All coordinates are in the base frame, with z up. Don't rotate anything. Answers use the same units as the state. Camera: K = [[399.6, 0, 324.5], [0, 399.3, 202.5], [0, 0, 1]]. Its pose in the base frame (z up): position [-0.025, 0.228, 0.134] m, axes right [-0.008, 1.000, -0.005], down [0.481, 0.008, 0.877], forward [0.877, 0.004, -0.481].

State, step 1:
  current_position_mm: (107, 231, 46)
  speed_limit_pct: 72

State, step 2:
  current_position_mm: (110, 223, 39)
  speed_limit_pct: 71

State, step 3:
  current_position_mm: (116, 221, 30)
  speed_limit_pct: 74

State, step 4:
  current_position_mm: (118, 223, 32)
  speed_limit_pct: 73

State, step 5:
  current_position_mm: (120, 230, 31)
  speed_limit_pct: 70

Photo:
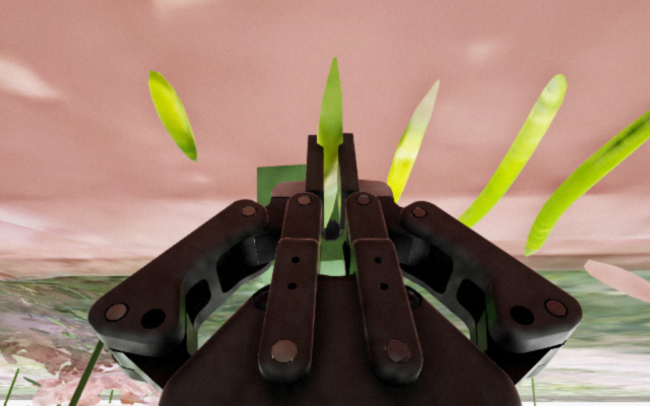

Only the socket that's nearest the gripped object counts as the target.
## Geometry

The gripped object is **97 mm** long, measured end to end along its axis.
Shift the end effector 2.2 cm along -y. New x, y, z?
(120, 208, 31)
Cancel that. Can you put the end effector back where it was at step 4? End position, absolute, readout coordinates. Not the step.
(118, 223, 32)
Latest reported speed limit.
70%
